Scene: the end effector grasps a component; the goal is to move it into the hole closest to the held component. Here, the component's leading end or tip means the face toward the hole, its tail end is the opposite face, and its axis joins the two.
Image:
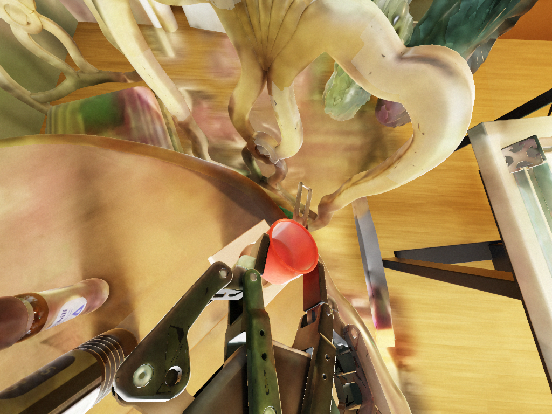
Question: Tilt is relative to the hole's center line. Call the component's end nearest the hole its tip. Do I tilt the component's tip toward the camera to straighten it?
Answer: No.

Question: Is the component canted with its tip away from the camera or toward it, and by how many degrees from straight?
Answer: Tip toward the camera, 12°

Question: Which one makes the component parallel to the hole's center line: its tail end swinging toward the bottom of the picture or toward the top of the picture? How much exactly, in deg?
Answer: 17 degrees down

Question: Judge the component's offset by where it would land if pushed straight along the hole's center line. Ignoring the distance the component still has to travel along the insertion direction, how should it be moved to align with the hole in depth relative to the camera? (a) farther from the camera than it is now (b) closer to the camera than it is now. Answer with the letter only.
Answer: b

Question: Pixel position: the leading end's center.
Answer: (274, 259)

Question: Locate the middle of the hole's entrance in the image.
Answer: (260, 264)

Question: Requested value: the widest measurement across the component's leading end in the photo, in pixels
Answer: 51

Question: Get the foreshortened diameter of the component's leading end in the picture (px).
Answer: 39

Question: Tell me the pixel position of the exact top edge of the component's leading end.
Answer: (267, 237)

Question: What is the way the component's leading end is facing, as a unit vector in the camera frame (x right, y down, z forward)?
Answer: [-0.51, 0.58, 0.64]

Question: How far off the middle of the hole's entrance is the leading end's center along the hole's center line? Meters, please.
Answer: Can't tell exactly at this size: probably 0.018 to 0.040 m. A closer look would help.

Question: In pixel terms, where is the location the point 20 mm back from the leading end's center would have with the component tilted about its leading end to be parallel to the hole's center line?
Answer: (283, 257)

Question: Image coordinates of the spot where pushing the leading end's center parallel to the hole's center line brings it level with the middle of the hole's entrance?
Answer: (264, 261)
